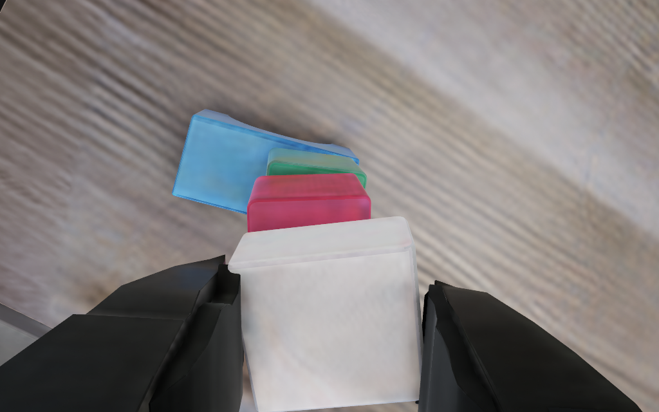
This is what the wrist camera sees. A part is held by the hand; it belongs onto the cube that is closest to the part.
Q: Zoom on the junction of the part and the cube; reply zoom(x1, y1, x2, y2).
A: zoom(160, 50, 470, 360)
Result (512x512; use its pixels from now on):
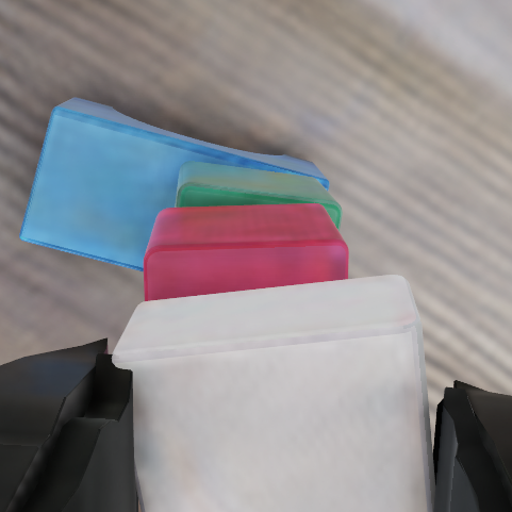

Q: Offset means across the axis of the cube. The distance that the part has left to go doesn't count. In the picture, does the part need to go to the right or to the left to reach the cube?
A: It needs to go to the left.

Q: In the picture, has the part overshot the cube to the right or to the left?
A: It has overshot to the right.

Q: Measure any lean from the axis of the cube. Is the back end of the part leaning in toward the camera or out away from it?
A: away

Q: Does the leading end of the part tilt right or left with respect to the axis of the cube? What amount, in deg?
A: Right, 8°

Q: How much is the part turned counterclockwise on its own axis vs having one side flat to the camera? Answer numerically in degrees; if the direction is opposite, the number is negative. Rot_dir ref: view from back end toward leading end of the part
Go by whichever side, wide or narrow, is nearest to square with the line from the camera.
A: 11

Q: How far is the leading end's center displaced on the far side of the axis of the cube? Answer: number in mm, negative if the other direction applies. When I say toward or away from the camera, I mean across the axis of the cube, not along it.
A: -1.5

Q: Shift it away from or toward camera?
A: Away

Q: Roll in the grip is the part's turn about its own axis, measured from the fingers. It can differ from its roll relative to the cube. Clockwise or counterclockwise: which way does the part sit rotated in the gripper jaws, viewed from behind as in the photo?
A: Counterclockwise

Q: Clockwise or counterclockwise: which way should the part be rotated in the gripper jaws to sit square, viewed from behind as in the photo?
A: Clockwise

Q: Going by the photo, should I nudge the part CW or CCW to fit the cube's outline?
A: Nudge it 8° CW.

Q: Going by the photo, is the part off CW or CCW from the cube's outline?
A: It's off 8° CCW.

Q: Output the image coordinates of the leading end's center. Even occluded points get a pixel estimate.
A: (285, 401)

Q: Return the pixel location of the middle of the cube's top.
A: (248, 345)

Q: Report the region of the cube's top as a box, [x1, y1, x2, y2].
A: [141, 241, 350, 445]

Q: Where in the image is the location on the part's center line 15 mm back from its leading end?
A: (280, 472)

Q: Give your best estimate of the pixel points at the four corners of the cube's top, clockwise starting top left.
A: (141, 245), (350, 241), (346, 437), (149, 445)

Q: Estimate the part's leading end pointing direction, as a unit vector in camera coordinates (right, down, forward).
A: [0.04, -0.31, 0.95]

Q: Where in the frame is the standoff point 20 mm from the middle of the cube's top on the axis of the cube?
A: (256, 399)

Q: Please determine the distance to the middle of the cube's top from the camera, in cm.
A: 12.6 cm

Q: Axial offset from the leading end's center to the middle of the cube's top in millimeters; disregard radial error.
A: 25.7 mm

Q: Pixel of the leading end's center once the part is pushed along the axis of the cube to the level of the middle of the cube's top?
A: (268, 330)

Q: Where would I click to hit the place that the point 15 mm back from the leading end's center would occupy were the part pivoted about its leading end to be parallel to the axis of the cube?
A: (300, 462)
